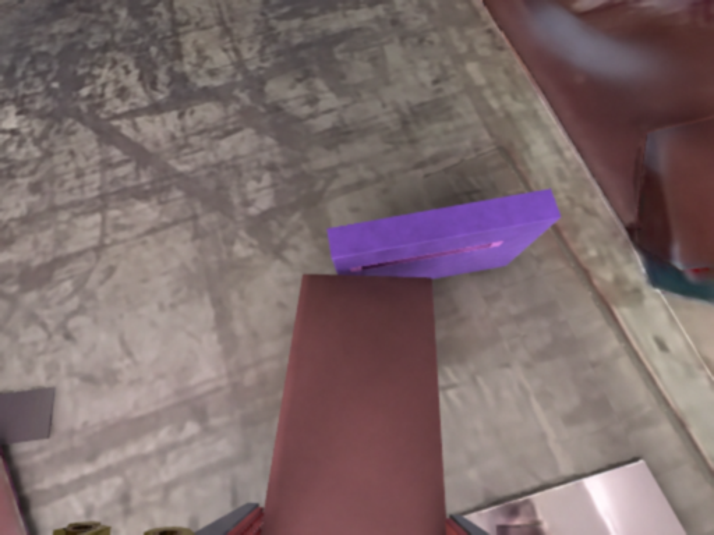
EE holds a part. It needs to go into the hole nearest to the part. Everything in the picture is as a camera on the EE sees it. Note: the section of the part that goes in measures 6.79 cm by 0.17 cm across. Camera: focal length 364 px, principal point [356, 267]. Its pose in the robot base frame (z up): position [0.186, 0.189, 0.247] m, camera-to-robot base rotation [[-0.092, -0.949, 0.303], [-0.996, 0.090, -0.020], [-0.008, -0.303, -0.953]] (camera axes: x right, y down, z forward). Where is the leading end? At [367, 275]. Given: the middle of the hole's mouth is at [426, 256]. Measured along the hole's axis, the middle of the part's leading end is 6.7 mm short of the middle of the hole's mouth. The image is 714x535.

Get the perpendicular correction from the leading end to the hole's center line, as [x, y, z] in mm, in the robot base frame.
[2.7, -34.4, -6.2]

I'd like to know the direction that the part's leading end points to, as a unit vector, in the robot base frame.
[0.96, -0.15, -0.25]

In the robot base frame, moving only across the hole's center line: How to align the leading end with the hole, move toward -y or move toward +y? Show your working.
Move to the right ≈ 33.1 mm, along [0.08, -0.98, 0.16]
Move further from the camera ≈ 11.6 mm, along [0.01, -0.16, -0.99]
y: 33.1 × -0.98 + 11.6 × -0.16 = -34.3 mm
Final answer: -y

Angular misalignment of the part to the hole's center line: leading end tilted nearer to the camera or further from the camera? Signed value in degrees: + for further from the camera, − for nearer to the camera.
17

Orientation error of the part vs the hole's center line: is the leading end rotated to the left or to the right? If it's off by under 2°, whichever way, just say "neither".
Right

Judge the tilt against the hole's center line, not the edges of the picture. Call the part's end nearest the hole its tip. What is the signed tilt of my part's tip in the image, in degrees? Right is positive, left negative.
10°

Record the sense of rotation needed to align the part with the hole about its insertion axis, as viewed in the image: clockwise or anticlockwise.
anticlockwise

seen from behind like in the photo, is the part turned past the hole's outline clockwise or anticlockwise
clockwise
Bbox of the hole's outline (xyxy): [361, 243, 492, 270]
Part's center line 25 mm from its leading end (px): [364, 318]
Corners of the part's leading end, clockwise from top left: [304, 271], [431, 277], [430, 278], [304, 273]
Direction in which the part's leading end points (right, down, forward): [0.06, -0.84, 0.53]
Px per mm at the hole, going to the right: 1.8
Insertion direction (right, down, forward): [-0.17, -0.94, 0.30]
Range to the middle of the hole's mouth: 20.5 cm
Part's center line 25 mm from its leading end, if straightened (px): [375, 321]
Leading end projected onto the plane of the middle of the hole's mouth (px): [364, 263]
